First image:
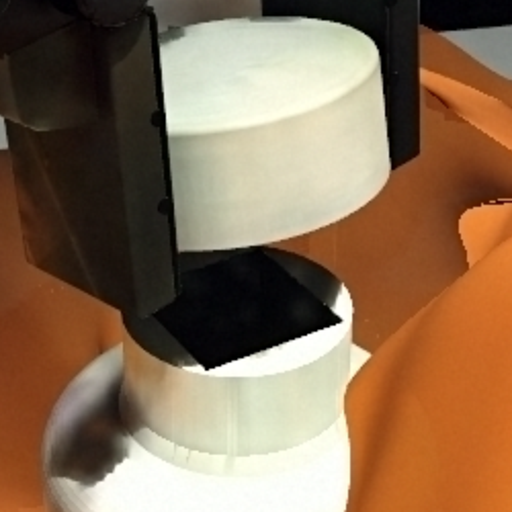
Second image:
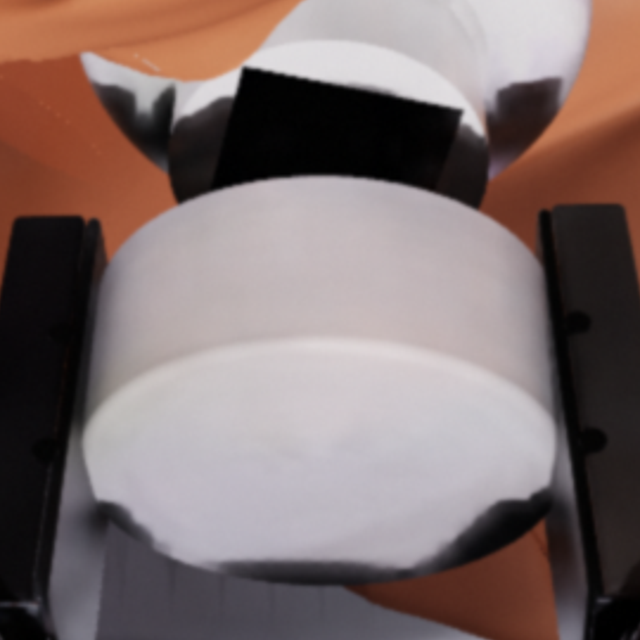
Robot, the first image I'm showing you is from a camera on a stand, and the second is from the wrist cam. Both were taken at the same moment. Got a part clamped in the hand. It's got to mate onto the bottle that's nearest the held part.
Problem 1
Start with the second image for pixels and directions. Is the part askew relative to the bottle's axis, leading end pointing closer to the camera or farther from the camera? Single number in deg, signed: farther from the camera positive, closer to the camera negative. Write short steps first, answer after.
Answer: If it were straight, the part would be seen about 46° from end-on
It's seen about 56° from end-on
Its tail end leans 56 - 46 = 10° farther from the camera, so its leading end points closer to the camera
Answer: -10

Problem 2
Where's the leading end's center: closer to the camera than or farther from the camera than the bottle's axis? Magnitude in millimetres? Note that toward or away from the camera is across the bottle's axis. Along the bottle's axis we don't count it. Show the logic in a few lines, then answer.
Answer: The second image: leading end at (324, 319), bottle at (328, 169)
The first image: leading end at (233, 181), bottle at (235, 306)
Let g be the gap along the axis, d the offset away from the second image's camera, and s the offset to the right in the second image
s ≈ -0.1 mm
In the second image it looks 12.9 mm out along the axis: 0.65 g + 0.76 d = 12.9
In the first image it looks -0.2 mm across the axis (right is positive): -0.69 d - 0.72 s = -0.2
Solving: g = 19.4 mm, d = 0.4 mm
Answer: 0.4 mm farther
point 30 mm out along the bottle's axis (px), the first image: (234, 108)
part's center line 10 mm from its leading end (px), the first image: (223, 108)
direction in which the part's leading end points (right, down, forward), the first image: [0.18, 0.90, 0.40]
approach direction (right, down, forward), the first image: [0.07, 0.85, 0.53]
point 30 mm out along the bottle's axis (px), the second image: (323, 412)
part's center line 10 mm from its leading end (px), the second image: (323, 421)
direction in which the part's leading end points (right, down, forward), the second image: [0.02, -0.74, 0.67]
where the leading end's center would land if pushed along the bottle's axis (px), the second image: (327, 172)
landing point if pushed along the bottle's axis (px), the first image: (234, 305)

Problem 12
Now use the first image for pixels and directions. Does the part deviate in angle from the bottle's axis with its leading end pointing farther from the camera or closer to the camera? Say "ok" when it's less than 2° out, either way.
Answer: closer

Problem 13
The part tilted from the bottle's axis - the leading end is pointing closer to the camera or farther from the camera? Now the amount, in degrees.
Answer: 7° closer

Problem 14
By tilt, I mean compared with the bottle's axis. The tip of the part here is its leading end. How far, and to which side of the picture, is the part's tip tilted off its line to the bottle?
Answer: 7° to the right

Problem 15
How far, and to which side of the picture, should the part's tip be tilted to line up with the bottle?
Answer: 7° to the left
